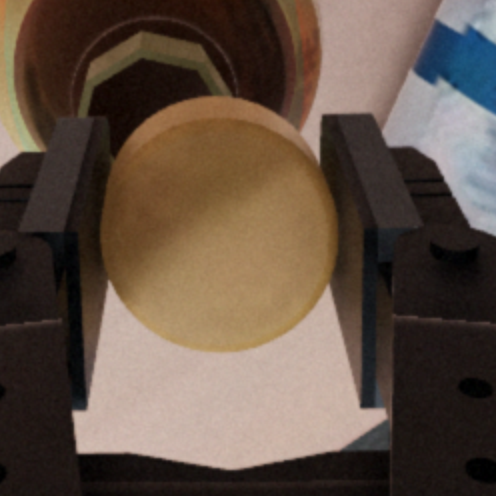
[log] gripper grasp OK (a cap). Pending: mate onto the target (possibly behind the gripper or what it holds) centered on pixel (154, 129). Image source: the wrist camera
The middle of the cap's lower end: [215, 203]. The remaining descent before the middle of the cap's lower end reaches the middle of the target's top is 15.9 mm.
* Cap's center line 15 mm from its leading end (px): [218, 237]
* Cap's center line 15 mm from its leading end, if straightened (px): [221, 246]
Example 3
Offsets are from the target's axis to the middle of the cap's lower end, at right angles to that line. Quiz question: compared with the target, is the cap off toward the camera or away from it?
Away from it
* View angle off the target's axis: 17°
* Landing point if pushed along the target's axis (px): [210, 166]
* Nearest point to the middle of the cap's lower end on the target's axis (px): [153, 162]
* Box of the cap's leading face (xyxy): [105, 94, 326, 311]
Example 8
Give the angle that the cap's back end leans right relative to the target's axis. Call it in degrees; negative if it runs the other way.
-1
